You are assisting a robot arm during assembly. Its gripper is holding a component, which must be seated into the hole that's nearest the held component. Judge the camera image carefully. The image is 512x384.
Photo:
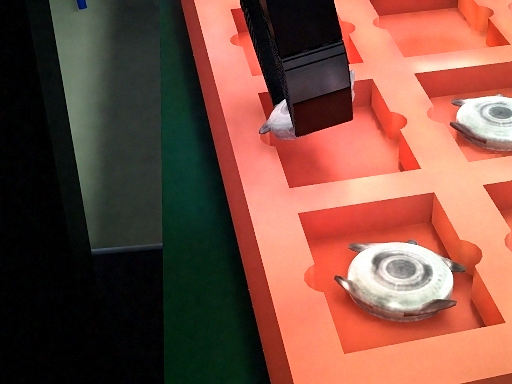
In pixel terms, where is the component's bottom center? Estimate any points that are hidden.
(314, 116)
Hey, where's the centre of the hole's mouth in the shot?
(334, 129)
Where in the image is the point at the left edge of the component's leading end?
(275, 134)
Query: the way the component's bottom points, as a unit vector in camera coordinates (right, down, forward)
[0.47, 0.79, 0.39]
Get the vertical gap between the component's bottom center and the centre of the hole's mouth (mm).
12 mm
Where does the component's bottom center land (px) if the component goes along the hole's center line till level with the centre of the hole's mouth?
(314, 138)
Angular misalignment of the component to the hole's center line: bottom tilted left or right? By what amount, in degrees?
right, 27 degrees
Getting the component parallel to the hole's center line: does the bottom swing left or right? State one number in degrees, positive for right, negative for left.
-27
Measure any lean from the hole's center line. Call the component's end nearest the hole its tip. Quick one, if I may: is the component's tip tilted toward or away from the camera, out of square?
Toward
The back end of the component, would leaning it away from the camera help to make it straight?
No
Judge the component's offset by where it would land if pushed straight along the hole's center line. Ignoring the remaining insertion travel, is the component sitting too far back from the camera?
No.
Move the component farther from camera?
Yes
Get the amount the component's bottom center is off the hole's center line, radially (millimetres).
12 mm
